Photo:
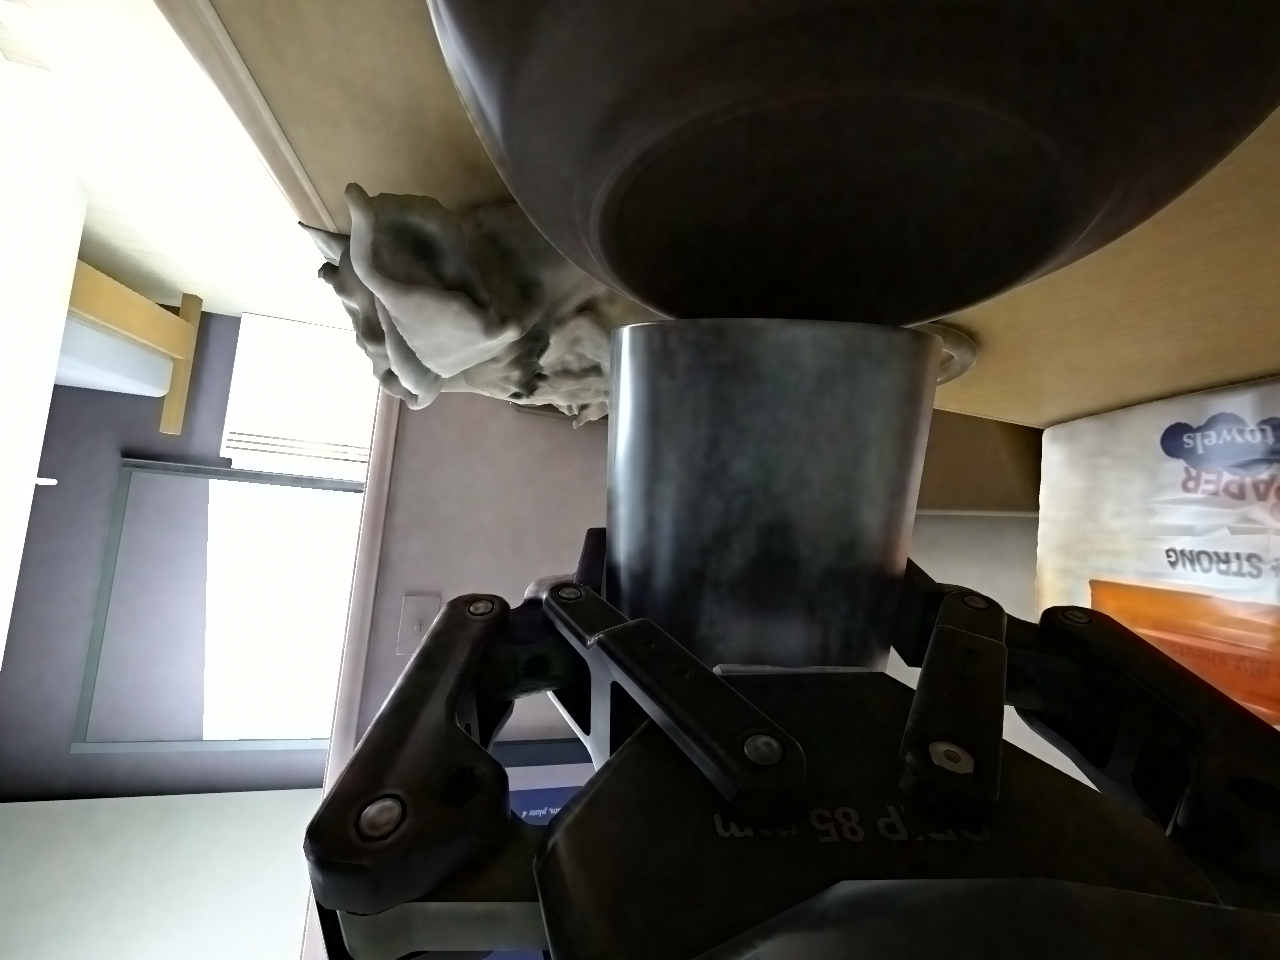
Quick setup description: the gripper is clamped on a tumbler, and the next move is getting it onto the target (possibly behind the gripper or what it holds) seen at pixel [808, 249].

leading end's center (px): (765, 338)
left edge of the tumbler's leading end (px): (618, 334)
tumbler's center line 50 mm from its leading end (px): (748, 523)
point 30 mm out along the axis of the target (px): (798, 373)
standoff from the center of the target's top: 17.0 mm
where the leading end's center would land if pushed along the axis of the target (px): (770, 275)
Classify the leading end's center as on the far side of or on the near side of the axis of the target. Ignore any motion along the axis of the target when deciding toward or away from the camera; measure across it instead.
far side
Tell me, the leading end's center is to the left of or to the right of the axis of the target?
left
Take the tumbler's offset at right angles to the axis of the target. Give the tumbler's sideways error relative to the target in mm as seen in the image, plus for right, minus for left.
-8.5 mm
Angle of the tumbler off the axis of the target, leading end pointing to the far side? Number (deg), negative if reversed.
-15
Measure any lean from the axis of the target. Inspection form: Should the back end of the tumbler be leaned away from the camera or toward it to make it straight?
The back end should be leaned 15° toward the camera.
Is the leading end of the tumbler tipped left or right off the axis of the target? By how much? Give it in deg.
right, 1°
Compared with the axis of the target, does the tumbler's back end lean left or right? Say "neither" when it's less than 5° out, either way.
neither
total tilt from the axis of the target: 15°
